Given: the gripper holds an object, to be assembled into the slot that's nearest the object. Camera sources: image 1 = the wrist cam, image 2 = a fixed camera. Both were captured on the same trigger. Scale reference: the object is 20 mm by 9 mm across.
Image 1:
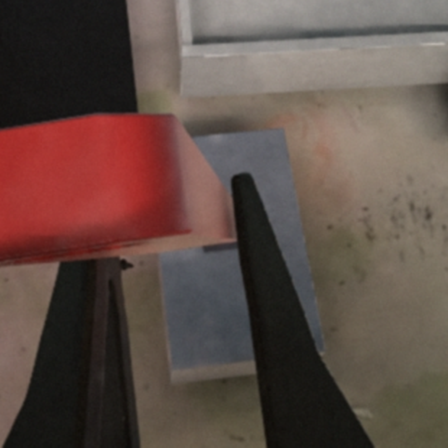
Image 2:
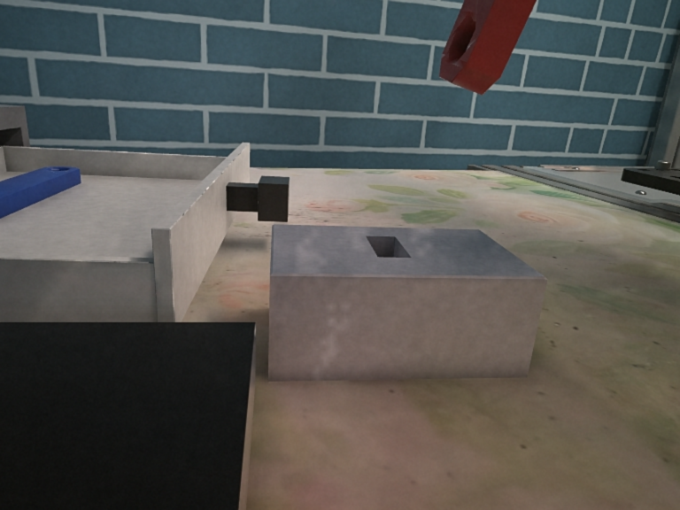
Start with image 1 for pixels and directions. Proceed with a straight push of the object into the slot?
Not yet. Tilt the object's upper end 3° right and 17° farther from the camera, pivoting on its leading end. Shift the object 9 mm right and 15 mm farther from the camera. Then guide it straight in.
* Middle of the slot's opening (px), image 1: x=234, y=233
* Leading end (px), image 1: x=201, y=228
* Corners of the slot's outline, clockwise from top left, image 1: x=199, y=222, x=264, y=215, x=269, y=245, x=203, y=252
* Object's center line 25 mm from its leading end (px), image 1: x=193, y=226
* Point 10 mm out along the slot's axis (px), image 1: x=236, y=224
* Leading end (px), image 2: x=460, y=85
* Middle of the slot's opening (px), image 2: x=387, y=246
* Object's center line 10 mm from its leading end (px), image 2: x=478, y=45
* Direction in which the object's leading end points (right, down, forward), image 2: [-0.34, 0.85, 0.41]
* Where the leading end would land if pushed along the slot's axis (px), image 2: x=437, y=261
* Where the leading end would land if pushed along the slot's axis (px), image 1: x=195, y=274
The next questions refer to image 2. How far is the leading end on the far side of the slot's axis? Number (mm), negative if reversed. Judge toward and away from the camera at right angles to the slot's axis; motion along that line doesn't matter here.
-10
